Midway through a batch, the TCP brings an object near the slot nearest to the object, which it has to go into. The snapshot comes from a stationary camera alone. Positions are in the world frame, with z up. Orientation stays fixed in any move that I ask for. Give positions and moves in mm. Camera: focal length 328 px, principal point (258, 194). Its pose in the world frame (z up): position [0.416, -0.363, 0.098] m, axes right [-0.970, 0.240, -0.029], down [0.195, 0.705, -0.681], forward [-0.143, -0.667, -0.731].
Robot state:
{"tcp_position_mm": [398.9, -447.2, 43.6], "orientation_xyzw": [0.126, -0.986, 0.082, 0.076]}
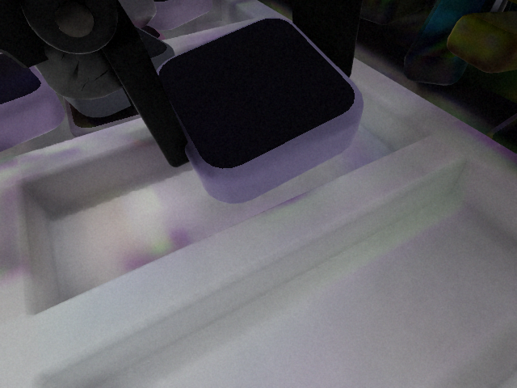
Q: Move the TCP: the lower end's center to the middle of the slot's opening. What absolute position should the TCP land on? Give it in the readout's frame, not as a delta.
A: [405.6, -451.6, 27.2]
